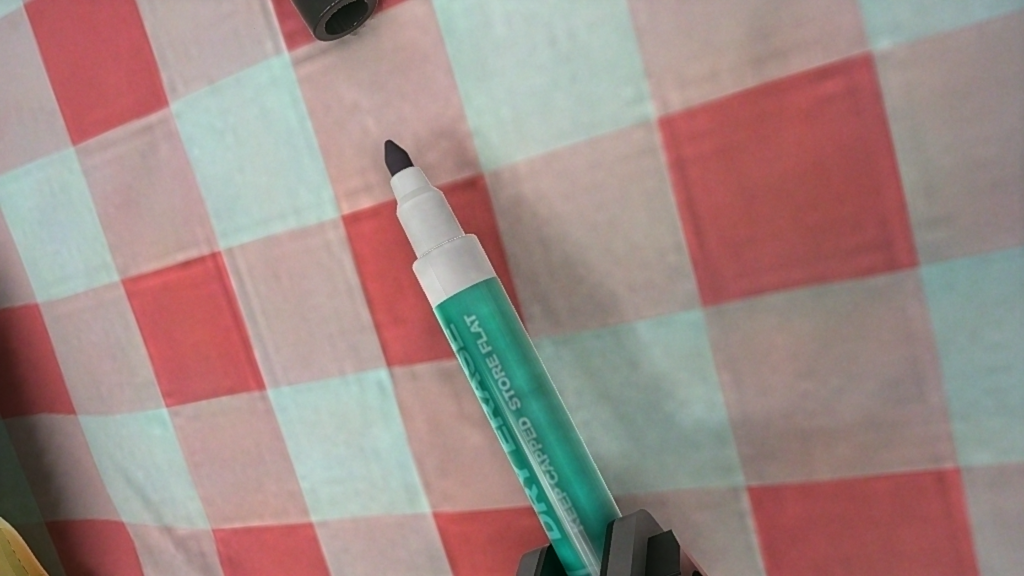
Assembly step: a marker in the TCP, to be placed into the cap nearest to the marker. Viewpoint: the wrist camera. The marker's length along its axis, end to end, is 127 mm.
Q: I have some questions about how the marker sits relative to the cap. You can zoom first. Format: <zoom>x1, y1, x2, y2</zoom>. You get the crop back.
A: <zoom>190, 0, 580, 390</zoom>
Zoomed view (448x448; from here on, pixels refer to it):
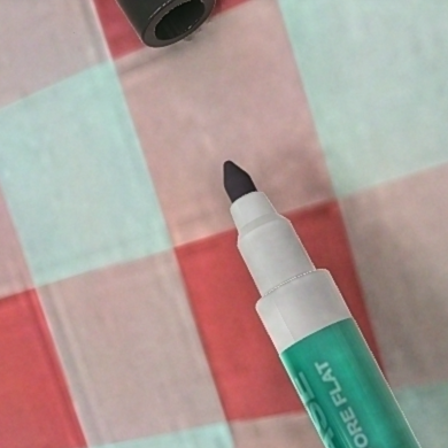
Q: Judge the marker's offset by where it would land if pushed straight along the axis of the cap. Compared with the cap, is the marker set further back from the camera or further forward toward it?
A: Further forward
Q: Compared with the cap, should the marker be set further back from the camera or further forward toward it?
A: Further back
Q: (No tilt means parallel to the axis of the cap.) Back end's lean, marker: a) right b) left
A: b
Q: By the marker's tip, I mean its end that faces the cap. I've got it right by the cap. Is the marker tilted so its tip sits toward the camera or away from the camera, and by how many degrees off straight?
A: Tip away from the camera, 5°
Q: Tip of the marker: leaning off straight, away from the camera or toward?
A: Away
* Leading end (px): [226, 161]
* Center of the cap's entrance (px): [179, 20]
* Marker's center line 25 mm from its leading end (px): [288, 281]
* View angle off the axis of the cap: 66 degrees
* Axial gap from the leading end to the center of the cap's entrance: 0.0287 m
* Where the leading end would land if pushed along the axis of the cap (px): [138, 32]
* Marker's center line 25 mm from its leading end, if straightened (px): [303, 274]
